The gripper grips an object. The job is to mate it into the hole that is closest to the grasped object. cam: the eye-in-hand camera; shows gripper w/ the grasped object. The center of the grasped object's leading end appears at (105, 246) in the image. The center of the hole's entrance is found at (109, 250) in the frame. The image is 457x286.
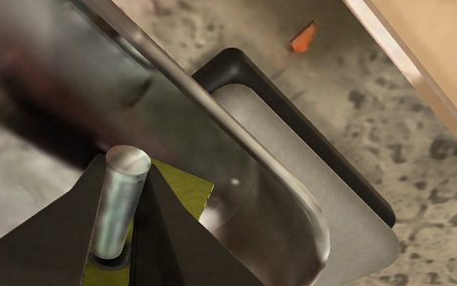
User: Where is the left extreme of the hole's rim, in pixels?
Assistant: (89, 245)

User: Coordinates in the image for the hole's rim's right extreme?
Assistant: (128, 255)

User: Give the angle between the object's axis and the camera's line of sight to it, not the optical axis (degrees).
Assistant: 41.5 deg

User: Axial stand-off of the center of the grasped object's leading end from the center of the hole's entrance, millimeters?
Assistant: 2.0 mm

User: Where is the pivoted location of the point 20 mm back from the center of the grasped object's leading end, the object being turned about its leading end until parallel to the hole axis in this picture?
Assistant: (115, 208)

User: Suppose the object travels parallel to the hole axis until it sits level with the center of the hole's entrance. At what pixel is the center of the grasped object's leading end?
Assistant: (104, 250)

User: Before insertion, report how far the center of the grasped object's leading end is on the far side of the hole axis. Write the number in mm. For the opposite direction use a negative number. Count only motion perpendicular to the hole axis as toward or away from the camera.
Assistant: -0.5

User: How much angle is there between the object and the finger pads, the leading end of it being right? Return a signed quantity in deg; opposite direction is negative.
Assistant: -0.8
